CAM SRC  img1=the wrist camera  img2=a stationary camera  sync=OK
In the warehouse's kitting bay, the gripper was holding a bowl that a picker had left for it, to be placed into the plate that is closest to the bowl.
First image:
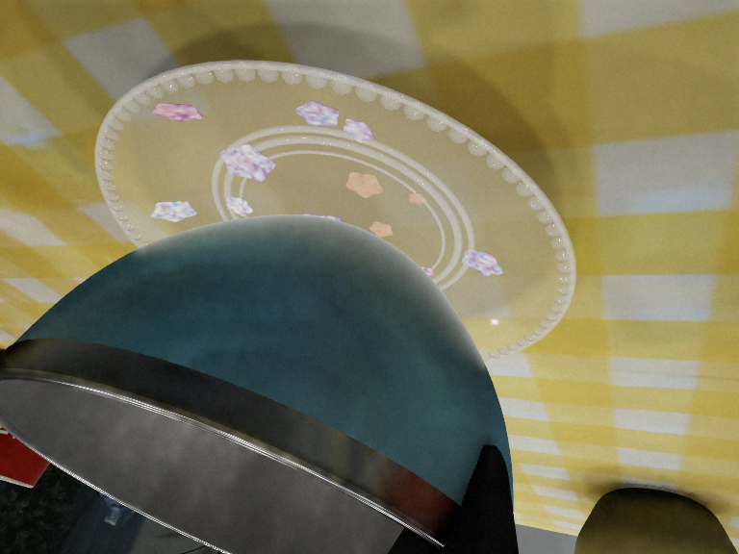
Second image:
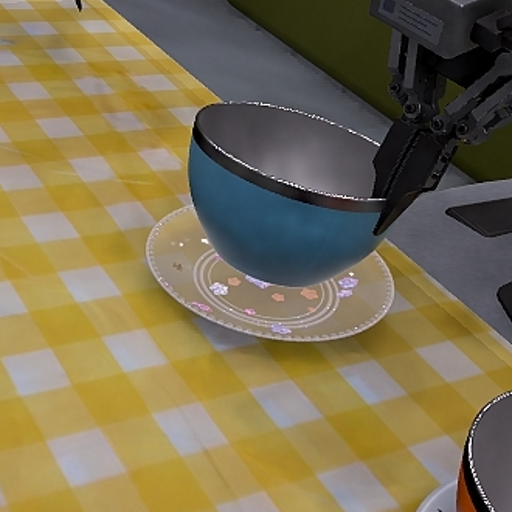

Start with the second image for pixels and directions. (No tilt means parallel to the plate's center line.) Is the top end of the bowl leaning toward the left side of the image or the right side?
Right side
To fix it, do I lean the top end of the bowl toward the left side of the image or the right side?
Left side
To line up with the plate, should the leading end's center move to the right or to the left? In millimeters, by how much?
Right, 1.5 mm
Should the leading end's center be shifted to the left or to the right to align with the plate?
Right
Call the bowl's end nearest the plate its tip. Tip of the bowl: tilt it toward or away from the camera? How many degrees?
Away, 6°
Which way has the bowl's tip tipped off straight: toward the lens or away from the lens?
Toward the lens, by 6°.
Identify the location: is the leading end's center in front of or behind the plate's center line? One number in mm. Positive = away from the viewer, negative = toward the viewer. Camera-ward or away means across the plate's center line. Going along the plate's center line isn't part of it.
-6.4
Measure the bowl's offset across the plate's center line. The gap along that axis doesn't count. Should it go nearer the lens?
No
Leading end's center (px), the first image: x=339, y=296
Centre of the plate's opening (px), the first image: x=327, y=266
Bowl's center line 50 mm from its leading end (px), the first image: x=269, y=448
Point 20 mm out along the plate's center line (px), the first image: x=308, y=323
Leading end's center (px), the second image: x=269, y=256
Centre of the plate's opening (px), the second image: x=270, y=262
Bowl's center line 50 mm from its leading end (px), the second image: x=295, y=177
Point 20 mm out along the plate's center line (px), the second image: x=277, y=232
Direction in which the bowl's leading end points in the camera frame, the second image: [-0.27, 0.89, 0.36]
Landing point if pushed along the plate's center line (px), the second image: x=267, y=267
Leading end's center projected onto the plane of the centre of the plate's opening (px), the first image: x=345, y=276
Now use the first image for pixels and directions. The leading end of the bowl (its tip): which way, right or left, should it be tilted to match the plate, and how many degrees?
Left, 6°
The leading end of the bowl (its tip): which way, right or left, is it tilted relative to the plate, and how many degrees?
Right, 6°
